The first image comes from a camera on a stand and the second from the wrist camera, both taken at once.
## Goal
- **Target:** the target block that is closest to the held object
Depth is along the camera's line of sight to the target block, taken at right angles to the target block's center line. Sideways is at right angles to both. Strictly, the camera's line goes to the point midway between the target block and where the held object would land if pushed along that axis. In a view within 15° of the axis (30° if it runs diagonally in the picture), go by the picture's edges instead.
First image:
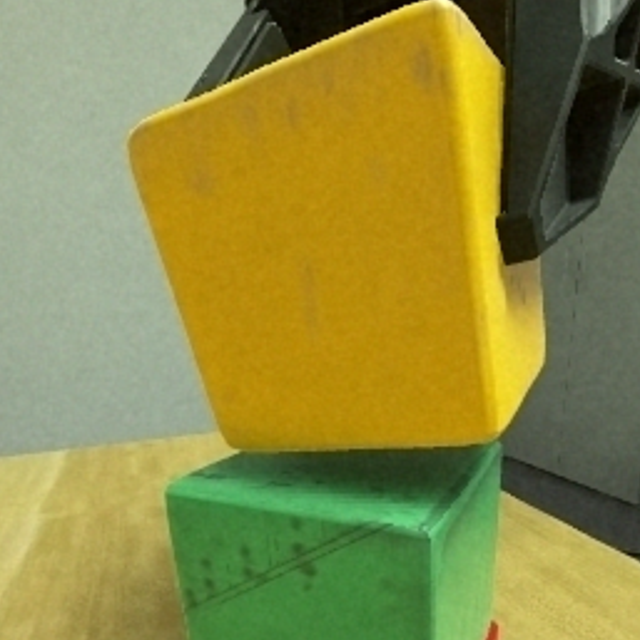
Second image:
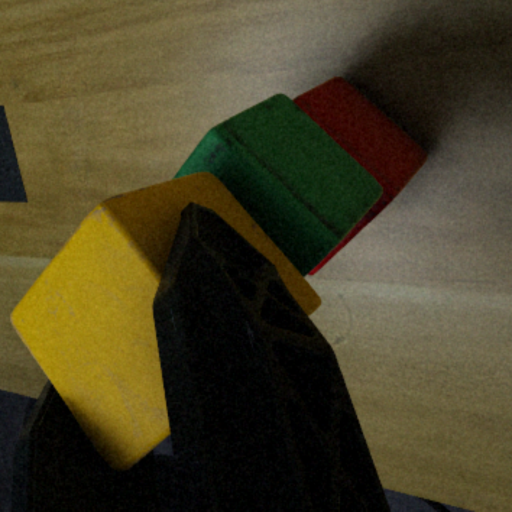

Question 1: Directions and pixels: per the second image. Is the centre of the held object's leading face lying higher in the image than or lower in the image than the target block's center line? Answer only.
lower
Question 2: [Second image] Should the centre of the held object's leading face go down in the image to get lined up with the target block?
no
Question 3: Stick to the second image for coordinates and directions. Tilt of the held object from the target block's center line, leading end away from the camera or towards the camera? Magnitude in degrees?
away, 7°
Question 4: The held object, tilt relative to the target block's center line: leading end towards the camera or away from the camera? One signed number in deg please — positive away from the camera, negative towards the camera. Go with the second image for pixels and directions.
7
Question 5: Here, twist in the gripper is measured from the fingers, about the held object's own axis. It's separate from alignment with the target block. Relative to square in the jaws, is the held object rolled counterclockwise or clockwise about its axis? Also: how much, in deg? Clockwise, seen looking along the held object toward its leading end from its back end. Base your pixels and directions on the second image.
counterclockwise, 1°
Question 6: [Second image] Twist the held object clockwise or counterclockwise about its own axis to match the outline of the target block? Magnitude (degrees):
counterclockwise, 1°
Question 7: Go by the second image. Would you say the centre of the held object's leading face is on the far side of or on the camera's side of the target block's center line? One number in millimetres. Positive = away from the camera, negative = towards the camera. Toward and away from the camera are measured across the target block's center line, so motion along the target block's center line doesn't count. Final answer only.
5.2
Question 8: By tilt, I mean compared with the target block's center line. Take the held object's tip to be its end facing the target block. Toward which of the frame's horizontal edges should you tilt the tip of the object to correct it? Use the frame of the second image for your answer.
Toward the top edge
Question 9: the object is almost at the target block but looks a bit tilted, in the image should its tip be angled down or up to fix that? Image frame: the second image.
its tip should be angled up.
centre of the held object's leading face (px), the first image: [402, 405]
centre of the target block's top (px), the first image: [353, 457]
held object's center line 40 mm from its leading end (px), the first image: [347, 109]
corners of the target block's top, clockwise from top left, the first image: [154, 483], [310, 419], [505, 437], [434, 529]
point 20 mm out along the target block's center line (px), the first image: [347, 326]
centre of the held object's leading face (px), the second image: [215, 282]
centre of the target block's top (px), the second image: [225, 237]
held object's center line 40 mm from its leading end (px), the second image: [107, 343]
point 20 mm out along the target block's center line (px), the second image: [179, 272]
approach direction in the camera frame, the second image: [0.53, -0.31, 0.79]
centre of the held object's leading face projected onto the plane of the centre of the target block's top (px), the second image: [230, 269]
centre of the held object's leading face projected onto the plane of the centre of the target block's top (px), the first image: [402, 450]
